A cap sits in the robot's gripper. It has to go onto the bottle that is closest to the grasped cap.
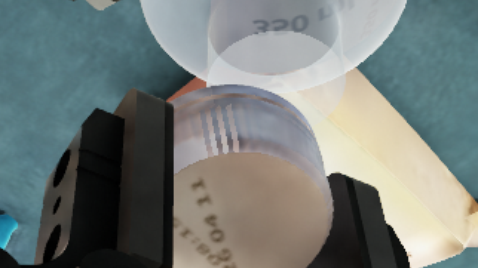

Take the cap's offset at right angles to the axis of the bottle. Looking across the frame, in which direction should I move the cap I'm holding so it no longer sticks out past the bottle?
To the right.
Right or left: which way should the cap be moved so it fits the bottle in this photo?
right
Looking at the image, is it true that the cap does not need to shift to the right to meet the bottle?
No
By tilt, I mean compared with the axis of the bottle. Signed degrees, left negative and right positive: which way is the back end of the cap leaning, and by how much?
+7.8°
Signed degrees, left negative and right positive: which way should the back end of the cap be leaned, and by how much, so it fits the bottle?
-7.8°
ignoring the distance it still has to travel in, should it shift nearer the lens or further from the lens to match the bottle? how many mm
nearer the lens, 2.1 mm
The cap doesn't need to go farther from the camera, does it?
No, it doesn't.
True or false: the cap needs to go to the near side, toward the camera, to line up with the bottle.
True
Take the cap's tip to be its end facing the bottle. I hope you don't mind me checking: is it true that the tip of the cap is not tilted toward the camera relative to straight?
Yes
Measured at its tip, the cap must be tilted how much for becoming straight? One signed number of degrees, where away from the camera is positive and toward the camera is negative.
-8.7°
